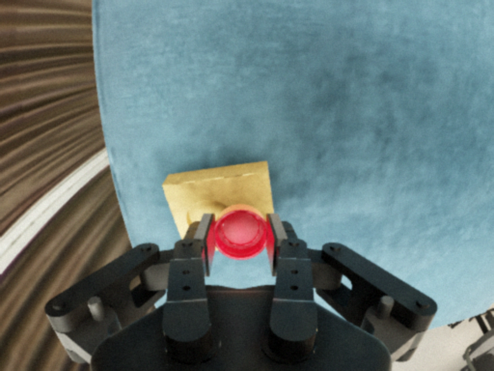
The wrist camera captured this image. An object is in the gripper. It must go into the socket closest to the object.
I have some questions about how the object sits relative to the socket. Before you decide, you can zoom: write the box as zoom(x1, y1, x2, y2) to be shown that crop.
zoom(120, 140, 310, 330)
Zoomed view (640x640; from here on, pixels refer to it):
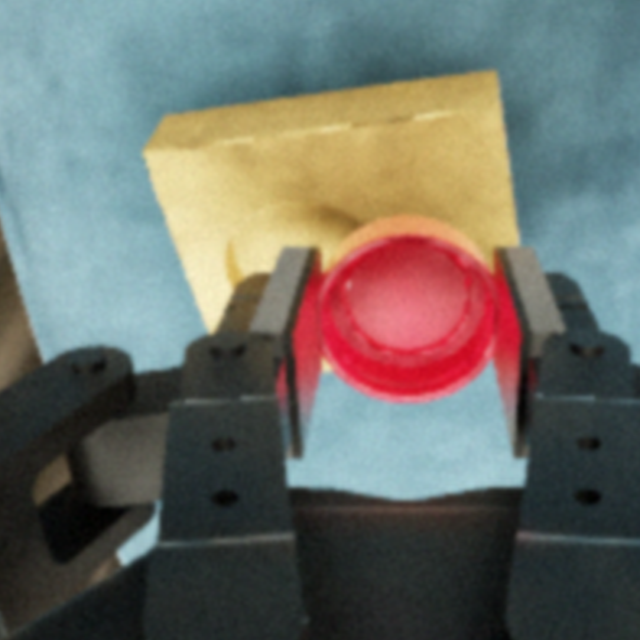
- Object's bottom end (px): (407, 294)
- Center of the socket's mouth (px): (306, 272)
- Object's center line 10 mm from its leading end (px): (408, 318)
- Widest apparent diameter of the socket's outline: 168 px
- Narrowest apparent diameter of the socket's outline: 131 px
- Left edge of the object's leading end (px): (321, 279)
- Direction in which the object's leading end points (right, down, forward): [-0.04, -0.27, 0.96]
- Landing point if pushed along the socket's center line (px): (412, 235)
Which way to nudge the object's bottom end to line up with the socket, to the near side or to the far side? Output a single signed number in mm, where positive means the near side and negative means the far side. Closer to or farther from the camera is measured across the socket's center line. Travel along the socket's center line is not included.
-14.3
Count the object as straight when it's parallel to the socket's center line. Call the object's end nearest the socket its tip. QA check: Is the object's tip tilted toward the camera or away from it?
The tip is tilted 14° away from the camera.
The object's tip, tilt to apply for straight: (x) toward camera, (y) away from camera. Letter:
x
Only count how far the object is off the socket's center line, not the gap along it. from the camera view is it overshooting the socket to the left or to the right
to the right
